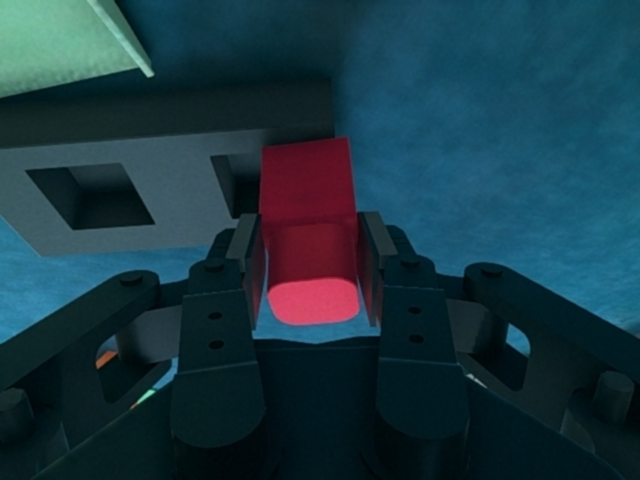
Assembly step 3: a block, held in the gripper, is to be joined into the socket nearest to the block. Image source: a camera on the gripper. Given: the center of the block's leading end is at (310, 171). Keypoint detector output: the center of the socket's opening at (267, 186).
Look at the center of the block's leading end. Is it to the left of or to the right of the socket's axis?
right
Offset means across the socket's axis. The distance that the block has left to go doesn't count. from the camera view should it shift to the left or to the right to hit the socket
to the left
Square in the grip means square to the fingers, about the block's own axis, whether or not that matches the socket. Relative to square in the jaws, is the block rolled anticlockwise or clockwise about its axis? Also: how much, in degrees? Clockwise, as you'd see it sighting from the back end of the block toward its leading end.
7° anticlockwise
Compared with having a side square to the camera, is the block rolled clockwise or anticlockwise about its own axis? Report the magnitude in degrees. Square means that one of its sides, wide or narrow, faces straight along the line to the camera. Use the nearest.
6° anticlockwise
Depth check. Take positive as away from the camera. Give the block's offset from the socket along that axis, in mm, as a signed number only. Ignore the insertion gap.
-9.3
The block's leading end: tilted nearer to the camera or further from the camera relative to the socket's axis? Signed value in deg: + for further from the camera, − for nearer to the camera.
1
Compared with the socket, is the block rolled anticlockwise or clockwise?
anticlockwise
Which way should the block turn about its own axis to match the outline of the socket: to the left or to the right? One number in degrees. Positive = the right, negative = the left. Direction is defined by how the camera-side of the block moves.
2
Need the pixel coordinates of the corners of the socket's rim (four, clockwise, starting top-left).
(209, 155), (309, 148), (318, 213), (231, 219)
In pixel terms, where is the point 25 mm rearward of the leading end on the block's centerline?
(312, 222)
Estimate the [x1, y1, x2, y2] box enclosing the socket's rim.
[209, 148, 318, 219]
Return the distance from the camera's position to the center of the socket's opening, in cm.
19.3 cm
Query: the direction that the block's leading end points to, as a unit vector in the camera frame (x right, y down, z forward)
[-0.03, -0.80, 0.60]
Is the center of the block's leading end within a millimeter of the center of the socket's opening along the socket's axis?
yes
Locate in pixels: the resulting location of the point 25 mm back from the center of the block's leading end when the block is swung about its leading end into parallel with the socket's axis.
(311, 222)
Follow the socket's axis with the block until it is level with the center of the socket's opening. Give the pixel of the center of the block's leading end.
(310, 171)
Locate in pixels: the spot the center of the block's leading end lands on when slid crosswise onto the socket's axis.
(267, 187)
